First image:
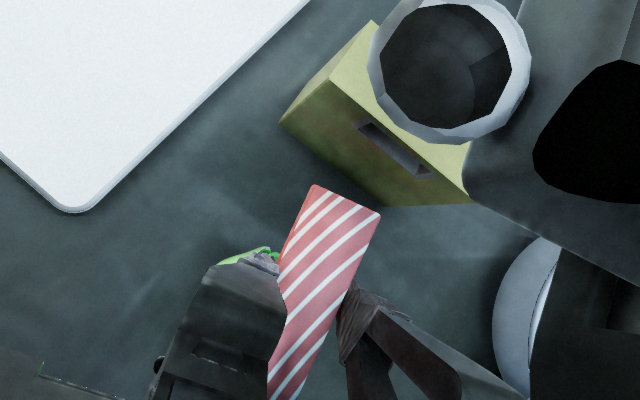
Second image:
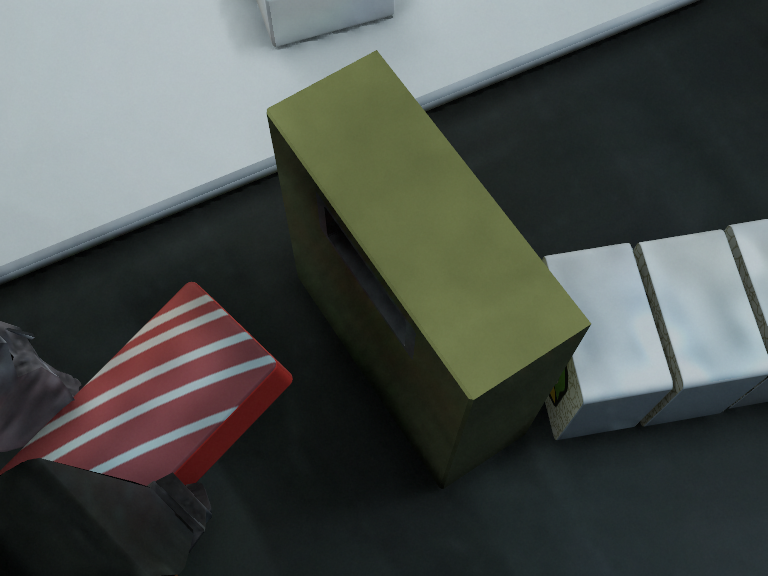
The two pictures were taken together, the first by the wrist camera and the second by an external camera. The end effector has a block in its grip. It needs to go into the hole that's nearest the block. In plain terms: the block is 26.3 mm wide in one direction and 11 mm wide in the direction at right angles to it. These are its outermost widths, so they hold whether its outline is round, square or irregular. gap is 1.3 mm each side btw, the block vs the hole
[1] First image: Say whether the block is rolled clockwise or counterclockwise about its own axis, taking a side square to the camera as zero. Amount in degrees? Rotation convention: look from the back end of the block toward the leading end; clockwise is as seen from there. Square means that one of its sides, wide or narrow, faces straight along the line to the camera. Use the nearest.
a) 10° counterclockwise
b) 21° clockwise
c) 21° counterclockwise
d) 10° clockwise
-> d
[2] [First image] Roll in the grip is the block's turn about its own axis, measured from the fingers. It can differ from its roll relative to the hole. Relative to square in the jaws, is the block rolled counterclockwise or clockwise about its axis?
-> counterclockwise
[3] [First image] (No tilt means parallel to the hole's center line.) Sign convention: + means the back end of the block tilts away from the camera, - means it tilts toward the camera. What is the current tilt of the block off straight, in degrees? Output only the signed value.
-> +13
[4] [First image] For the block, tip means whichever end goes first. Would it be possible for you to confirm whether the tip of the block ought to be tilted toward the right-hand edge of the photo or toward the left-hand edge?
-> It ought to be tilted toward the right-hand edge.
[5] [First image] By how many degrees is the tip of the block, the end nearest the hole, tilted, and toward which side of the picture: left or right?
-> 9° to the left
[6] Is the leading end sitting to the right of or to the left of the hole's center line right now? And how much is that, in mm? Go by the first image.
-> 4 mm left
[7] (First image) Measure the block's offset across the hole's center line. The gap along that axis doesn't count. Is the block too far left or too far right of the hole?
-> left
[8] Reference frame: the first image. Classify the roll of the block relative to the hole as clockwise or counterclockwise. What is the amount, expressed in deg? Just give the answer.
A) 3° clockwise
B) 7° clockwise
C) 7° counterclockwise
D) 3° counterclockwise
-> C
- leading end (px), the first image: (346, 198)
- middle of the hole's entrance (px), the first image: (393, 150)
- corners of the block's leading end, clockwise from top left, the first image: (312, 183), (315, 184), (382, 215), (375, 212)
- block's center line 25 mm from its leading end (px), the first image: (317, 261)
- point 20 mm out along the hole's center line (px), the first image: (364, 193)
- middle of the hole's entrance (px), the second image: (364, 276)
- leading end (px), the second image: (243, 328)
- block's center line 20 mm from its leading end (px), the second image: (169, 404)
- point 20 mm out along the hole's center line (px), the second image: (276, 328)
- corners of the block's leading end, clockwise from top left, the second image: (190, 277), (211, 297), (296, 379), (279, 363)
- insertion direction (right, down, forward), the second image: [0.84, -0.50, 0.22]
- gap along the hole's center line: 25 mm
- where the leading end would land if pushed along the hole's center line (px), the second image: (353, 263)
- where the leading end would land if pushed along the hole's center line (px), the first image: (384, 144)
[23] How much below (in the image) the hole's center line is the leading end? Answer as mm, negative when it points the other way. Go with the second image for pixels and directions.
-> -3
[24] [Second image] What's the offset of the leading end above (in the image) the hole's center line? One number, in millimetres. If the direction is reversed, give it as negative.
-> 3
